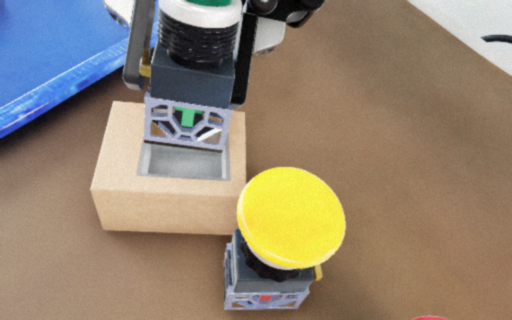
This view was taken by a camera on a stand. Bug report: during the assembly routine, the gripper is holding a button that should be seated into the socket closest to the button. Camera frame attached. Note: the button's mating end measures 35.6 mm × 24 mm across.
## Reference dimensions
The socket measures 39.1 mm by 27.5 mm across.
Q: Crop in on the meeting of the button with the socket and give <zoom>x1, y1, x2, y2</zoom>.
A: <zoom>40, 0, 280, 240</zoom>
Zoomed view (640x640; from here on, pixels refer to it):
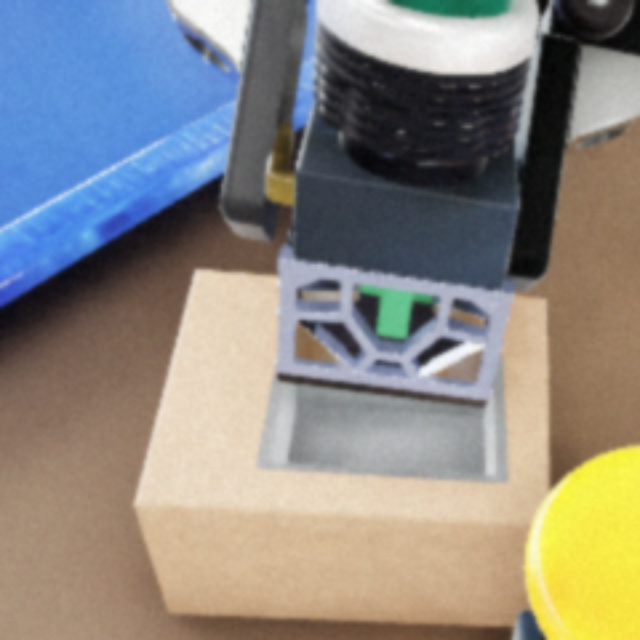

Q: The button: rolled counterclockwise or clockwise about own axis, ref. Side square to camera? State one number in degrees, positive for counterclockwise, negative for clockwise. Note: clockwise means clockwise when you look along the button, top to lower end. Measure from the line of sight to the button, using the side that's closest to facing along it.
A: 1

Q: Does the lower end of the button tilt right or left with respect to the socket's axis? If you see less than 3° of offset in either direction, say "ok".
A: Left

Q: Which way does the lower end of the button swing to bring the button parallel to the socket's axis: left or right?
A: Right

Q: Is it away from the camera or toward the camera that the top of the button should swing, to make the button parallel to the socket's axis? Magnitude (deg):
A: Toward, 8°

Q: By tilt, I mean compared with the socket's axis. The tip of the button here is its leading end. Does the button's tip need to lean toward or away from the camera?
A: It needs to lean away from the camera.

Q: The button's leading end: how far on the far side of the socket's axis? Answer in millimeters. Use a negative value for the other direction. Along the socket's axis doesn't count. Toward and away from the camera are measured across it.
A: 2

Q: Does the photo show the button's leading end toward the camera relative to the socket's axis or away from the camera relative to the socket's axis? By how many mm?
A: Away, 2 mm

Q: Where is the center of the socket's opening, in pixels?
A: (390, 407)

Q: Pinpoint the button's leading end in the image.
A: (388, 354)

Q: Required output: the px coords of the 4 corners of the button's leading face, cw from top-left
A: (295, 301), (488, 329), (486, 411), (276, 383)

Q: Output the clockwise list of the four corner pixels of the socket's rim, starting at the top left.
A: (290, 343), (497, 358), (495, 475), (270, 462)

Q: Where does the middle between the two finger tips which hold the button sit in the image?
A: (385, 264)

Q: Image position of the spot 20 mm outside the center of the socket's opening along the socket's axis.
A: (392, 334)

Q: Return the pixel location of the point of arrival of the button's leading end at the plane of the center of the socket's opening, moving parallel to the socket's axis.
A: (387, 397)

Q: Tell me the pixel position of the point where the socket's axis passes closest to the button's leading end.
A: (391, 365)

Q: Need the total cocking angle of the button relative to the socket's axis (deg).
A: 9°
